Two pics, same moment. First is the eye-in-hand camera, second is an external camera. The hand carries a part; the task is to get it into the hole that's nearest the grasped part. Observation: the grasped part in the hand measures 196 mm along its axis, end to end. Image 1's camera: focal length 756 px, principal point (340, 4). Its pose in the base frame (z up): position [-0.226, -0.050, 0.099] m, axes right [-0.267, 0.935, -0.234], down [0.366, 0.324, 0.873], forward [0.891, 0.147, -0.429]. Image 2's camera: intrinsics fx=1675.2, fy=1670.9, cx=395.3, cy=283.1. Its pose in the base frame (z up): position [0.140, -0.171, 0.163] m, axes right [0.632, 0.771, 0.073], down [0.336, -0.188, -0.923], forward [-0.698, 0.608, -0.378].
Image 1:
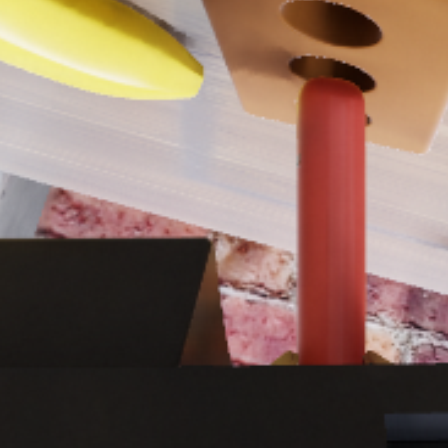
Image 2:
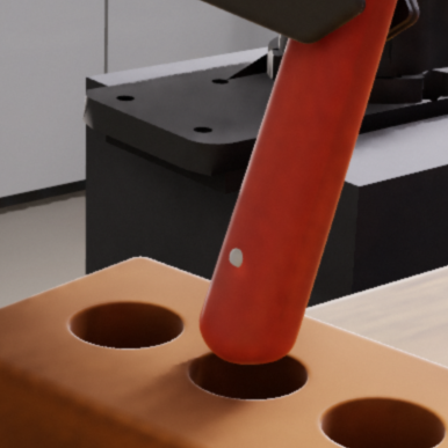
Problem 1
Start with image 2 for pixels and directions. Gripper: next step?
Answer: Tilt the part's rear end 11° to the left and 4° toward the viewer, pivoting on its leading end. Shift the part 0.17 cm to the right and 0.17 cm toward the viewer. Then guide it straight in.
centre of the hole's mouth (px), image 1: (331, 75)
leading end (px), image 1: (330, 79)
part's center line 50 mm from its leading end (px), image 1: (312, 322)
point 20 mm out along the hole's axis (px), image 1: (309, 160)
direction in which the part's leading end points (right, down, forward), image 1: [0.07, -0.94, 0.35]
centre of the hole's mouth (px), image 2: (248, 372)
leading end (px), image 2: (238, 357)
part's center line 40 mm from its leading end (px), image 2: (293, 133)
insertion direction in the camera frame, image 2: [-0.07, 0.92, 0.38]
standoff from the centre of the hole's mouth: 0.19 cm
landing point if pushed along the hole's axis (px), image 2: (238, 368)
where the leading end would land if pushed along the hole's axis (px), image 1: (332, 71)
